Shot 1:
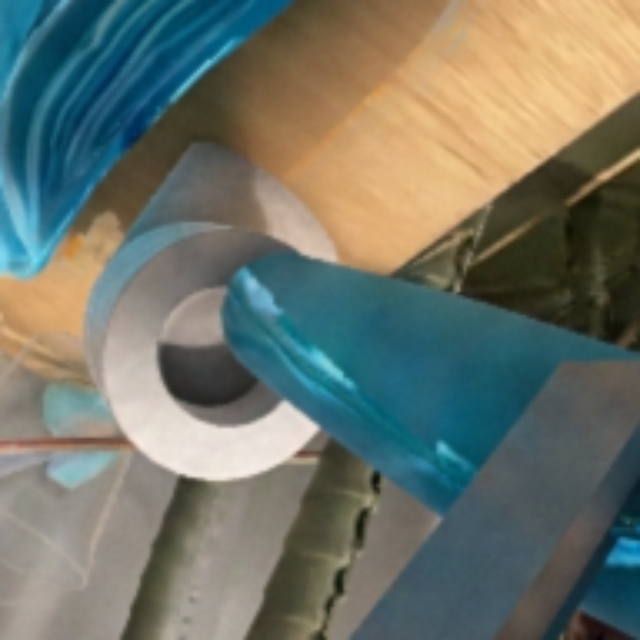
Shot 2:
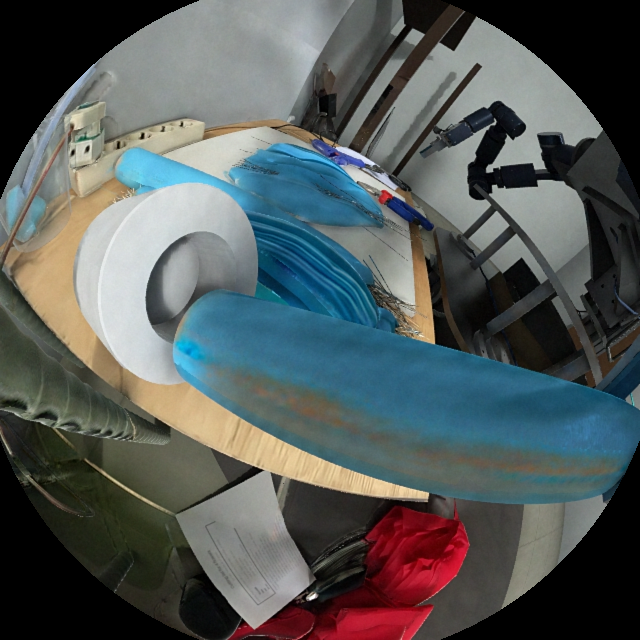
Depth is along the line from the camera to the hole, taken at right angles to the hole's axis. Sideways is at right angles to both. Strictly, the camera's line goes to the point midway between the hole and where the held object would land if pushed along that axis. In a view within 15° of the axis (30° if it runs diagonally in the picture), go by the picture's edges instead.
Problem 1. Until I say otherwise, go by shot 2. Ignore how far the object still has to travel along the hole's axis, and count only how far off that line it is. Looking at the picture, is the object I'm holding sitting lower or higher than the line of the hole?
lower
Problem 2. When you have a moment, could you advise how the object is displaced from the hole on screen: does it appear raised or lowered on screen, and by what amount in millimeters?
Lowered, 14 mm
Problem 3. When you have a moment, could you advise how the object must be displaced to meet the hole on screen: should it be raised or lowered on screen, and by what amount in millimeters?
Raised, 14 mm
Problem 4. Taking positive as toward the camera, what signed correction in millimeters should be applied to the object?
+13 mm
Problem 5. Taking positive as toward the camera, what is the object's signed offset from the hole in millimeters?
-13 mm
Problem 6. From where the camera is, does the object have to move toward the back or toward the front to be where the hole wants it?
front
